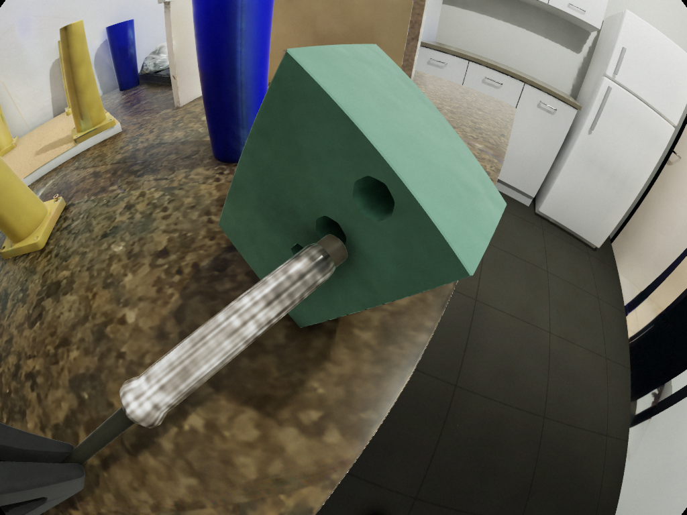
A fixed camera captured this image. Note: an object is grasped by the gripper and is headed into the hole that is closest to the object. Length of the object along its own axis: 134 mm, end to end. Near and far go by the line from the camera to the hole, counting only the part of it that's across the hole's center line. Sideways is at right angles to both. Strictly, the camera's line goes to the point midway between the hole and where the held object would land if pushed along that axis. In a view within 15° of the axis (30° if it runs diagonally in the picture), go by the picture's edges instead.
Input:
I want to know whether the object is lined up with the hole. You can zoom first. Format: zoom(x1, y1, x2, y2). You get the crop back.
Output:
zoom(240, 180, 410, 350)
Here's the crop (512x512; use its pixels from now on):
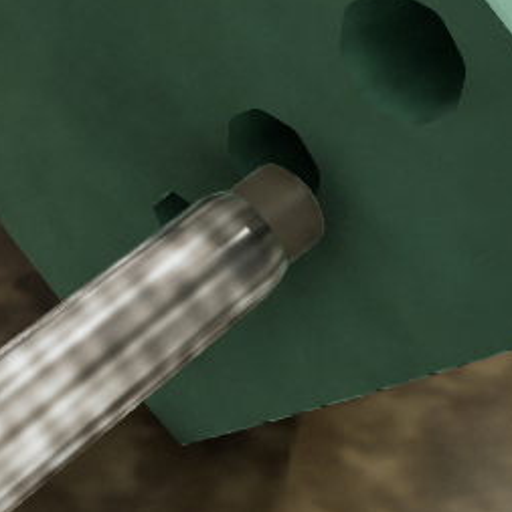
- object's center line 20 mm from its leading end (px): [129, 329]
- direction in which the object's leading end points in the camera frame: [0.71, -0.58, 0.39]
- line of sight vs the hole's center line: 54°
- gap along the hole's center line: 1.1 mm
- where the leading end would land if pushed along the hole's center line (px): [307, 188]
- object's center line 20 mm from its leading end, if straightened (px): [144, 325]

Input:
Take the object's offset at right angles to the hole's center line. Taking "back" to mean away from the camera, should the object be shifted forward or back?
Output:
back

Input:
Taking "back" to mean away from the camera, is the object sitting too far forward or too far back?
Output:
too far forward

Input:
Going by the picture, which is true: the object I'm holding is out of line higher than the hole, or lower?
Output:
lower

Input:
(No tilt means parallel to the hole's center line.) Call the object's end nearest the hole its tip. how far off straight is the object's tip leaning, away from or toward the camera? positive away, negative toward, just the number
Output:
-12°
